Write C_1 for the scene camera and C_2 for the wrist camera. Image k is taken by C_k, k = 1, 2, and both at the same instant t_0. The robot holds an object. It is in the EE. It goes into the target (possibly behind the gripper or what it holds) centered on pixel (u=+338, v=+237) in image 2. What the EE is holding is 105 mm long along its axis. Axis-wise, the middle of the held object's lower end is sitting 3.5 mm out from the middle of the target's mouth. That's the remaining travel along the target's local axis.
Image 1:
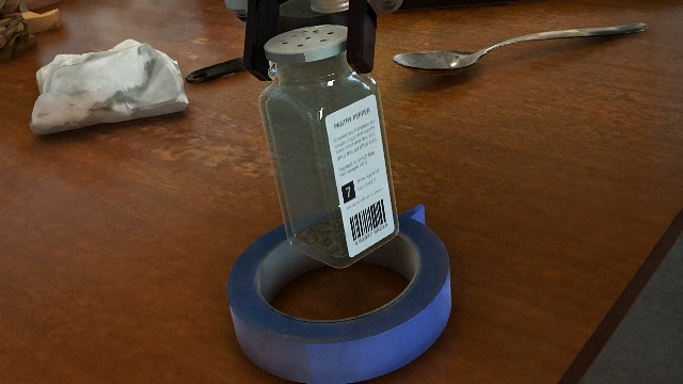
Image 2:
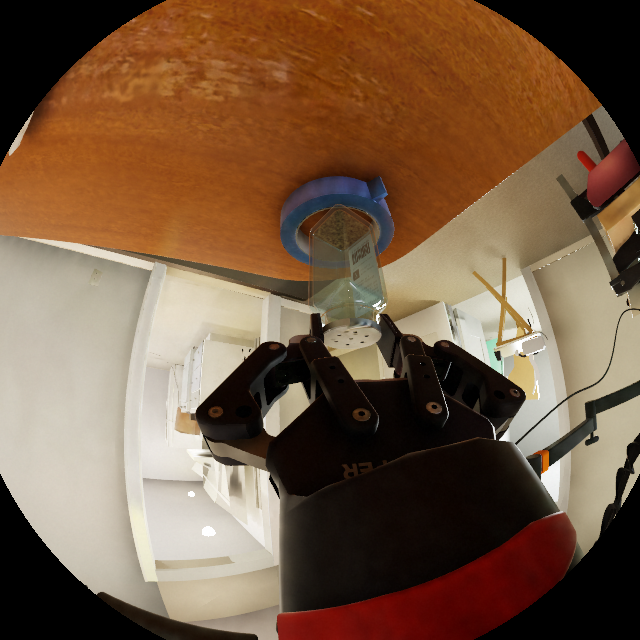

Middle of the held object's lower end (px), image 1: (344, 240)
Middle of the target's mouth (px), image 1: (336, 268)
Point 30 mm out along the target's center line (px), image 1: (327, 216)
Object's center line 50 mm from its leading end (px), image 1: (327, 149)
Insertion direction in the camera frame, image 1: [0.14, 0.84, 0.52]
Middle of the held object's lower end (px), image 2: (340, 227)
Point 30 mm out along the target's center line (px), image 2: (340, 262)
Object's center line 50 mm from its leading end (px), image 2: (345, 270)
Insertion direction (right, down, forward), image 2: [-0.04, -0.92, 0.39]
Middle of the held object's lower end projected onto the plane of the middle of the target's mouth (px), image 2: (340, 224)
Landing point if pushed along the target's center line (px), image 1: (345, 246)
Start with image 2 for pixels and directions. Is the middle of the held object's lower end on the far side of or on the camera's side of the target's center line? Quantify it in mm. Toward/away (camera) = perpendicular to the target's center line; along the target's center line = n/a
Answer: Camera's side, 17.2 mm
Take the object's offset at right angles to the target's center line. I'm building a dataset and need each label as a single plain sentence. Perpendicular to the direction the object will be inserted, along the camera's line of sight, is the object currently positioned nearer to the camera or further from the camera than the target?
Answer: It is positioned nearer to the camera.
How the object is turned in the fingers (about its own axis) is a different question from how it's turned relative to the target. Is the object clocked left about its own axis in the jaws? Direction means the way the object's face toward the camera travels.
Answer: No
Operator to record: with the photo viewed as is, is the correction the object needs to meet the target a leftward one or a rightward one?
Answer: Leftward
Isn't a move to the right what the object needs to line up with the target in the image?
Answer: No
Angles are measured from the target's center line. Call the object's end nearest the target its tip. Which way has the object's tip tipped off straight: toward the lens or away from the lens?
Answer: Away from the lens, by 5°.
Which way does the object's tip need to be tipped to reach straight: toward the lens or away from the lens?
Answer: Toward the lens, by 5°.
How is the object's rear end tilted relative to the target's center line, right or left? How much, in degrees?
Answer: Left, 1 deg
